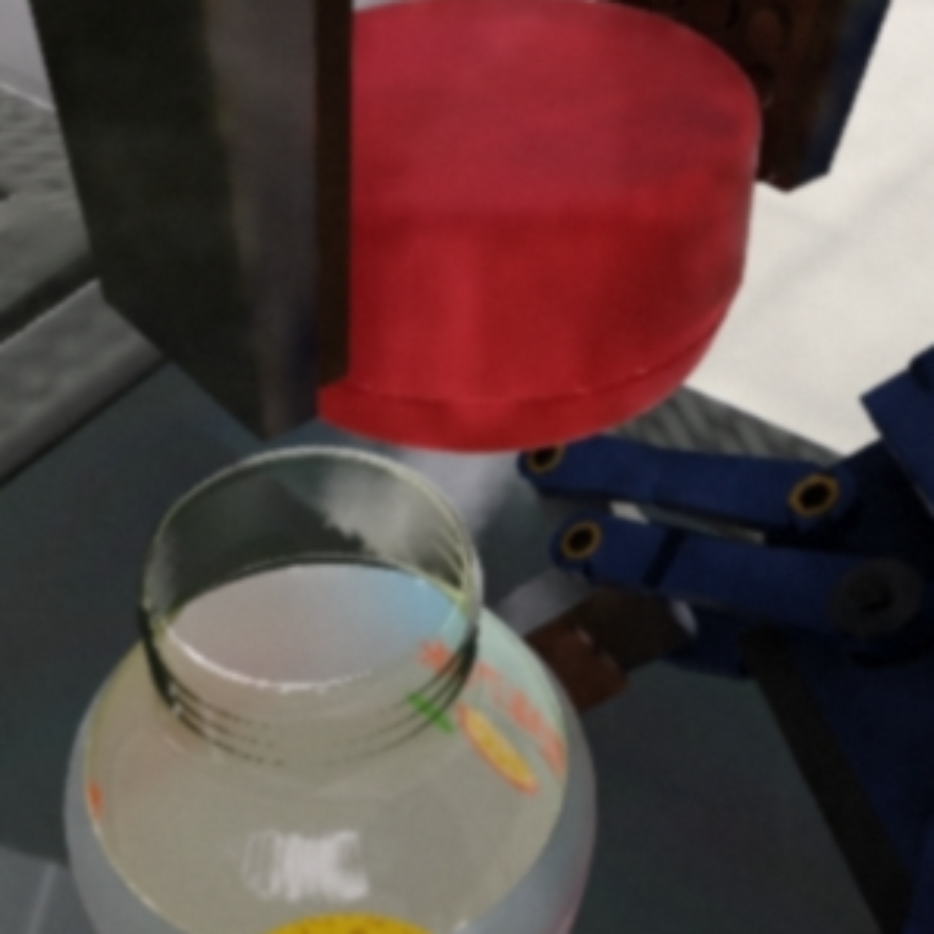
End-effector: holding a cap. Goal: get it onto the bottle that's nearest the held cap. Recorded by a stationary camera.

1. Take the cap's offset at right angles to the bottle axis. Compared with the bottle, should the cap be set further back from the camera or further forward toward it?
Further forward

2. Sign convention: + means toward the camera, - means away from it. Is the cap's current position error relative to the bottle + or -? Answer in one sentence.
The error is -.

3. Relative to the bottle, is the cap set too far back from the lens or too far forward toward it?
Too far back from the lens, 9.2 mm.

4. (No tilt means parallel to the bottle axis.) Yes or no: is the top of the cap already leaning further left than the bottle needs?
no

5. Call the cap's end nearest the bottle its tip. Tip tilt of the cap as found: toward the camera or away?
As found, the tip is tilted 4° toward the camera.

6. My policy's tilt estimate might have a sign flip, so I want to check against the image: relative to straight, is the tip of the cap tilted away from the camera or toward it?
The tip is tilted toward the camera.

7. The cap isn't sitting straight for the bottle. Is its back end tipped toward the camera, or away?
Away

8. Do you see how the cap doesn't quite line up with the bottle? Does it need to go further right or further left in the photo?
It needs to go further left.

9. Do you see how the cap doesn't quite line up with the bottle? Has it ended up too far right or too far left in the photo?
It's ended up too far right.
